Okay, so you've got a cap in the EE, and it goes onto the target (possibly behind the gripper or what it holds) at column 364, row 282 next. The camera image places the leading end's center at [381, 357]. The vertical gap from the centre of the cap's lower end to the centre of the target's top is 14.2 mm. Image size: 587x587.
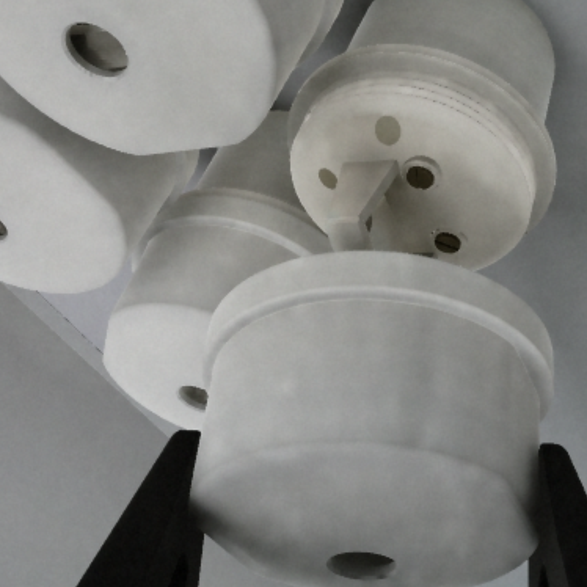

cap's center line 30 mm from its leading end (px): [363, 557]
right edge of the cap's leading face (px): [543, 384]
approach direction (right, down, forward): [0.22, -0.71, 0.67]
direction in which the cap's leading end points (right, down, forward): [0.03, -0.75, 0.66]
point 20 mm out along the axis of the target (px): [327, 386]
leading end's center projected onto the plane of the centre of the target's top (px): [404, 284]

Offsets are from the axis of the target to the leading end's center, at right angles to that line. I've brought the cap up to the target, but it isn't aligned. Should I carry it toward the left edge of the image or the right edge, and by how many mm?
The left edge, 6.1 mm

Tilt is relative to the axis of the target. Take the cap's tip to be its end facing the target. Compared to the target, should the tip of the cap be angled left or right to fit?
Right.

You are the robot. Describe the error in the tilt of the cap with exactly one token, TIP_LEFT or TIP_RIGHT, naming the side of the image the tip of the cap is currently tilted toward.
TIP_LEFT

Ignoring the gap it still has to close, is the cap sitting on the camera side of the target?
Yes

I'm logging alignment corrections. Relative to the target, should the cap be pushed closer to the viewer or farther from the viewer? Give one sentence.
It should be pushed farther from the viewer.
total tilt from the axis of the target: 11 degrees
